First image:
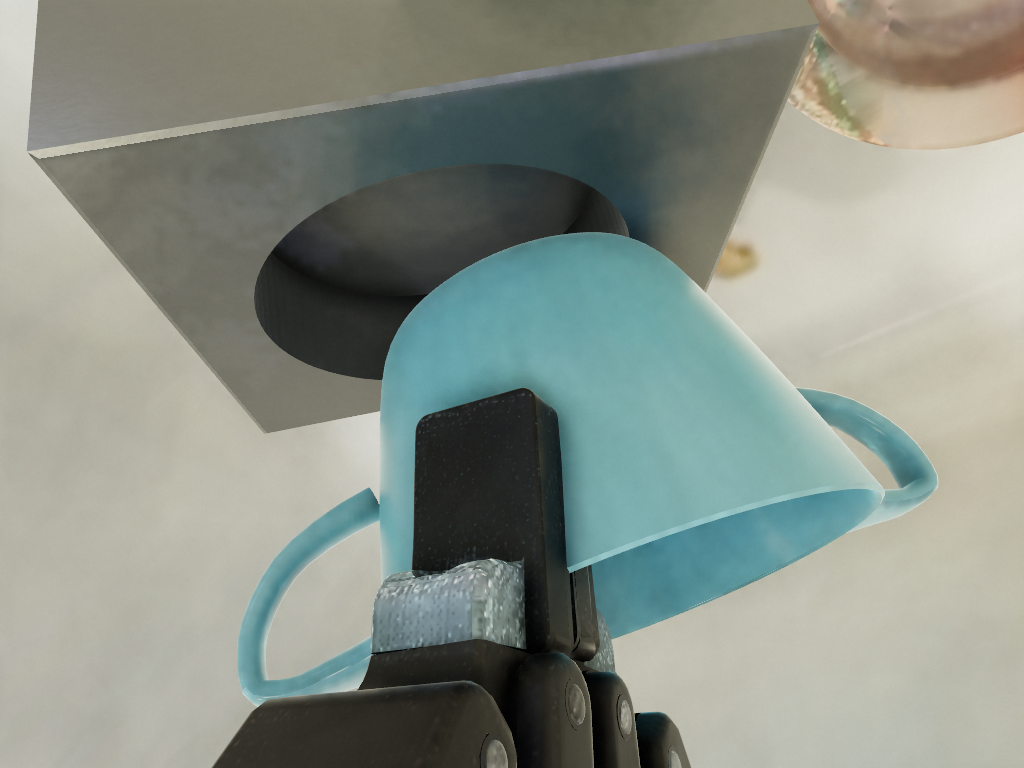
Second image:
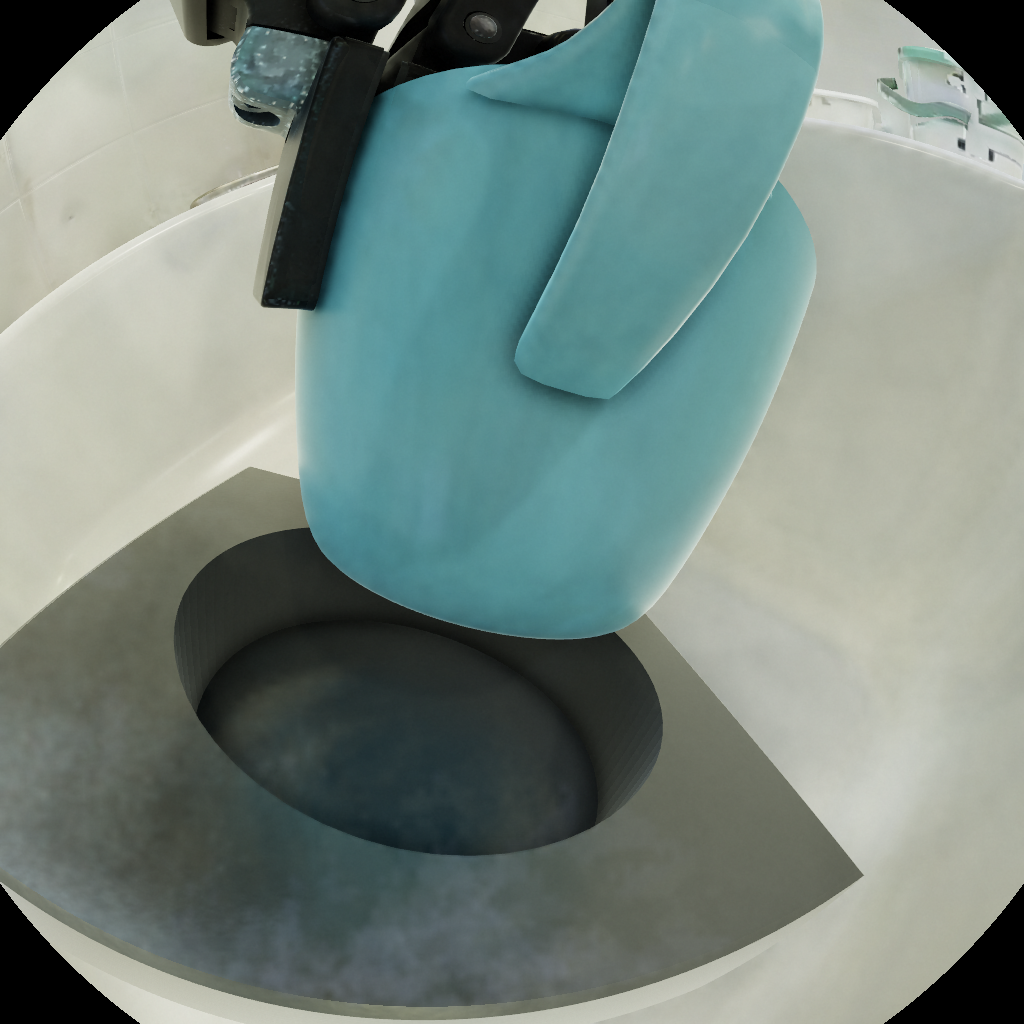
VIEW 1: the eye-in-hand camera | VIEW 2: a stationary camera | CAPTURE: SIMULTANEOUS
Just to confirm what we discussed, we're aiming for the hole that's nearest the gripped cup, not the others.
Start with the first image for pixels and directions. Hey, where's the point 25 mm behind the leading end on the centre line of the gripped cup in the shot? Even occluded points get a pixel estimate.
[564, 418]
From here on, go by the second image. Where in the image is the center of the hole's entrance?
[431, 628]
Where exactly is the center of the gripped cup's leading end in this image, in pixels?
[477, 563]
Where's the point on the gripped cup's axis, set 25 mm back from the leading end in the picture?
[509, 439]
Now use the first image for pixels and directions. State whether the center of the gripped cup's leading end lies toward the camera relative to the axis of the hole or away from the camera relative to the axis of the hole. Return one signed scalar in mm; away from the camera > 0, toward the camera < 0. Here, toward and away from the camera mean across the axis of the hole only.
9
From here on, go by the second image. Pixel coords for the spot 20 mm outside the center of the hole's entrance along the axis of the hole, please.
[462, 517]
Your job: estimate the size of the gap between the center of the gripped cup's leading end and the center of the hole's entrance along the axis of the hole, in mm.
7
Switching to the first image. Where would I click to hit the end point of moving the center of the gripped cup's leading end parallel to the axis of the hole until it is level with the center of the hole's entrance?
[520, 299]
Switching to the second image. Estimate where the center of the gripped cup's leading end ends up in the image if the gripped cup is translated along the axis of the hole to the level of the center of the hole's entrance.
[468, 592]
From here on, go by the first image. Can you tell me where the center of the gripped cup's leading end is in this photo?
[527, 323]
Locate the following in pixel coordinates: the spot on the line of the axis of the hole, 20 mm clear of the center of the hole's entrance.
[465, 373]
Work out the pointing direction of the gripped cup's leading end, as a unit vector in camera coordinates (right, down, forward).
[-0.32, -0.85, 0.43]
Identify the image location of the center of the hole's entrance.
[449, 293]
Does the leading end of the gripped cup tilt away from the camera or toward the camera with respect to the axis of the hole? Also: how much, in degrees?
1° away
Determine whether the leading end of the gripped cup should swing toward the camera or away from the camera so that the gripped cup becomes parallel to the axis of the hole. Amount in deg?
1° toward
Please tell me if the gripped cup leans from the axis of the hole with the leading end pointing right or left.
left
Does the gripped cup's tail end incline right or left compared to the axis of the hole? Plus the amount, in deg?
7° right
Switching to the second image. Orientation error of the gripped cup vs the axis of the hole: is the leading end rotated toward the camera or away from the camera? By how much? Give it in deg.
6° toward
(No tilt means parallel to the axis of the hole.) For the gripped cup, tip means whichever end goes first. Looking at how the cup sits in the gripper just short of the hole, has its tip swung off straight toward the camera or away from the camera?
Its tip has swung 6° toward the camera.
